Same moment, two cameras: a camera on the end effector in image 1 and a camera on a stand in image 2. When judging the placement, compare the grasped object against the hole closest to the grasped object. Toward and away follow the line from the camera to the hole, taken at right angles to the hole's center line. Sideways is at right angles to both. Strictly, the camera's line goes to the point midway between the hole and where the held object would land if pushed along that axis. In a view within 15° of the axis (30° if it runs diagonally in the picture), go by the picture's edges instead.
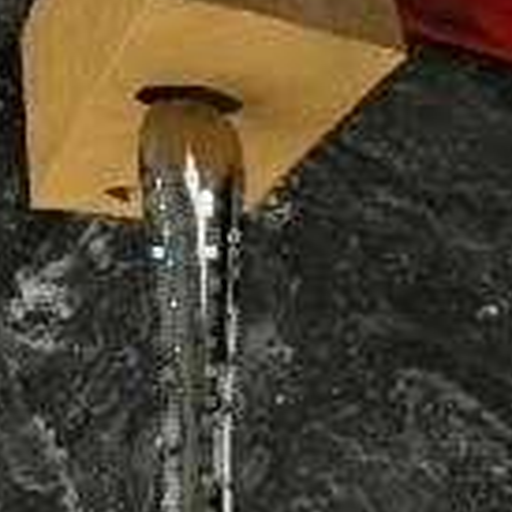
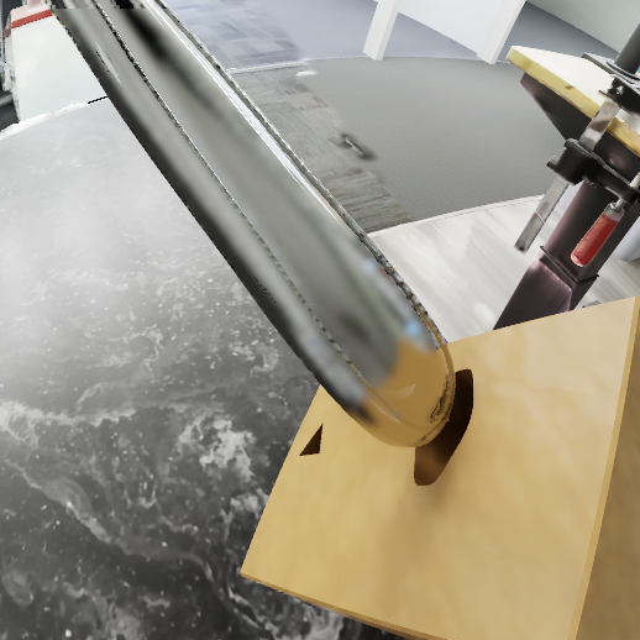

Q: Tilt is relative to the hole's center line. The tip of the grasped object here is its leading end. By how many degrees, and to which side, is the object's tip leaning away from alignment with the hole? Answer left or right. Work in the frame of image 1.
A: 3 degrees, right

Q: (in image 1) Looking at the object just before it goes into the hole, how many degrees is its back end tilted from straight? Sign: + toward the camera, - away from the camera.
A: +9°
